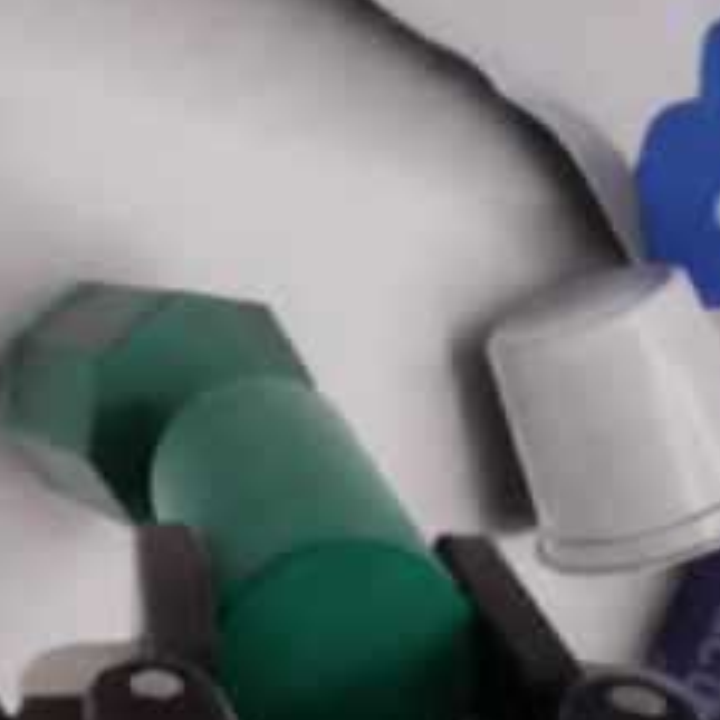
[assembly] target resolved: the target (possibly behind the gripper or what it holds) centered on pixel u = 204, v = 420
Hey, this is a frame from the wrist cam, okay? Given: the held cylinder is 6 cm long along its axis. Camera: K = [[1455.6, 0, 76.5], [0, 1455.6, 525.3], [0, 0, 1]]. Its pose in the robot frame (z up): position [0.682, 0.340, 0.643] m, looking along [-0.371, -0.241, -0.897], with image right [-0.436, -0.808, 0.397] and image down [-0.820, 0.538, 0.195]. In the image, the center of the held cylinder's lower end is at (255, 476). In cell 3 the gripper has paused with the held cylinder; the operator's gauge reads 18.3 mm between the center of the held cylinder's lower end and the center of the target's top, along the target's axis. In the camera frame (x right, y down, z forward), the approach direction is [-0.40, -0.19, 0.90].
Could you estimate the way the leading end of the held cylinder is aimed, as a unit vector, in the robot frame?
[-0.06, -0.39, -0.92]

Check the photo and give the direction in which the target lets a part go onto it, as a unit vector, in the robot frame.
[0.00, 0.00, -1.00]

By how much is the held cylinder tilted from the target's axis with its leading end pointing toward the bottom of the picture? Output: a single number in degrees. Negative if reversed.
-14

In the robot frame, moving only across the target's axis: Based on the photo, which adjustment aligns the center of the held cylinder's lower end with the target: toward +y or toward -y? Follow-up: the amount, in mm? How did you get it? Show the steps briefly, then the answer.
Move toward the bottom of the picture ≈ -5.7 mm, along [-0.69, 0.72, 0.00]
Move away from the viewer ≈ -0.1 mm, along [-0.72, -0.69, 0.00]
y: -5.7 × 0.72 + -0.1 × -0.69 = -4.0 mm
=> 4.0 mm -y

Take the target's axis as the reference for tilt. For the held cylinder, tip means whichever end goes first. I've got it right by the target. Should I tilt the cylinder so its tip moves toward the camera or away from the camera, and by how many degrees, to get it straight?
Tip toward the camera, 19°

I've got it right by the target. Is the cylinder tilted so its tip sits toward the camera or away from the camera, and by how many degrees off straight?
Tip away from the camera, 19°

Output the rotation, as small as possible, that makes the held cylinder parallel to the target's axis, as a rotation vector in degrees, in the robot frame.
[23, -4, 0]

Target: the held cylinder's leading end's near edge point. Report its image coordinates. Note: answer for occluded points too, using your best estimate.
(158, 438)

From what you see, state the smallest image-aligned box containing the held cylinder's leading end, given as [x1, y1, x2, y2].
[150, 374, 359, 572]

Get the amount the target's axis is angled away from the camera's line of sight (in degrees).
30

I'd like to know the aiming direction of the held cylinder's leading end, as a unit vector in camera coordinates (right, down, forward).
[-0.03, -0.34, 0.94]

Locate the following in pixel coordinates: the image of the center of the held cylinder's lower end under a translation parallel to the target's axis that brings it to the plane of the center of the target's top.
(194, 456)

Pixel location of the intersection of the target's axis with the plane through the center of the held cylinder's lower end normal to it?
(266, 437)
